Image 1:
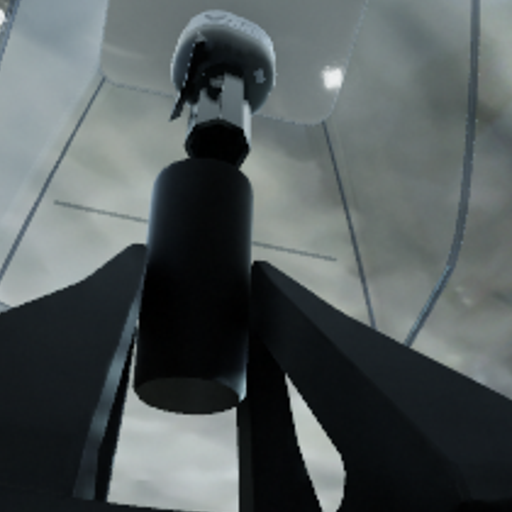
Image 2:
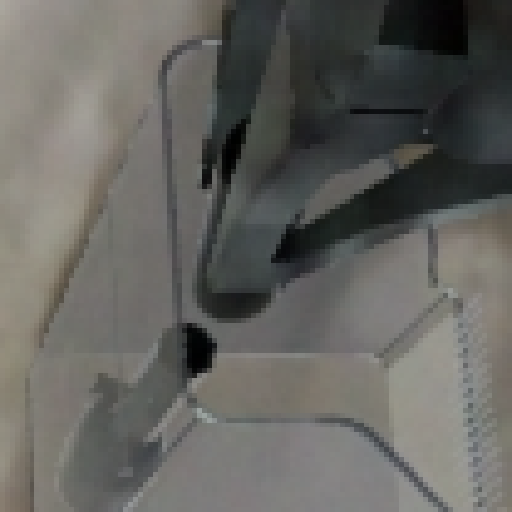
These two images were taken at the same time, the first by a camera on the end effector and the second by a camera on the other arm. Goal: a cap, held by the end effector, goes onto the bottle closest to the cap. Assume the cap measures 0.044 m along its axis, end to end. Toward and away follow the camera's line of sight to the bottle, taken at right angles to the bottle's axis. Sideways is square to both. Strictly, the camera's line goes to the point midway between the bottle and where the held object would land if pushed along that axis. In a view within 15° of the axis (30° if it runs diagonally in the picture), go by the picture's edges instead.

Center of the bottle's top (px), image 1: [217, 148]
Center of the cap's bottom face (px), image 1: [202, 191]
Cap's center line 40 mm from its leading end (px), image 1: [189, 375]
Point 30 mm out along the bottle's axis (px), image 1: [211, 217]
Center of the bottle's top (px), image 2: [186, 349]
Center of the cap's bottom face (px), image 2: [237, 279]
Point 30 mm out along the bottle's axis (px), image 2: [239, 274]
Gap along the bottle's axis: 25 mm
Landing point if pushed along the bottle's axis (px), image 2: [193, 340]
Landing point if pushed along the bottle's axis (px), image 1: [208, 138]
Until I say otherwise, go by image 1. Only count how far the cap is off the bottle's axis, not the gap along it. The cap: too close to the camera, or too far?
Too close
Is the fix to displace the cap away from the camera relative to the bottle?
Yes
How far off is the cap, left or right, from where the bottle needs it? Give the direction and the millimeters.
2 mm left
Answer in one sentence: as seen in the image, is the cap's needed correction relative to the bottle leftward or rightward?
Its needed correction is rightward.
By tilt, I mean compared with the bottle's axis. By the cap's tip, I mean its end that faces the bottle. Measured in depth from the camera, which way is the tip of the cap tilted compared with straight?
Toward the camera
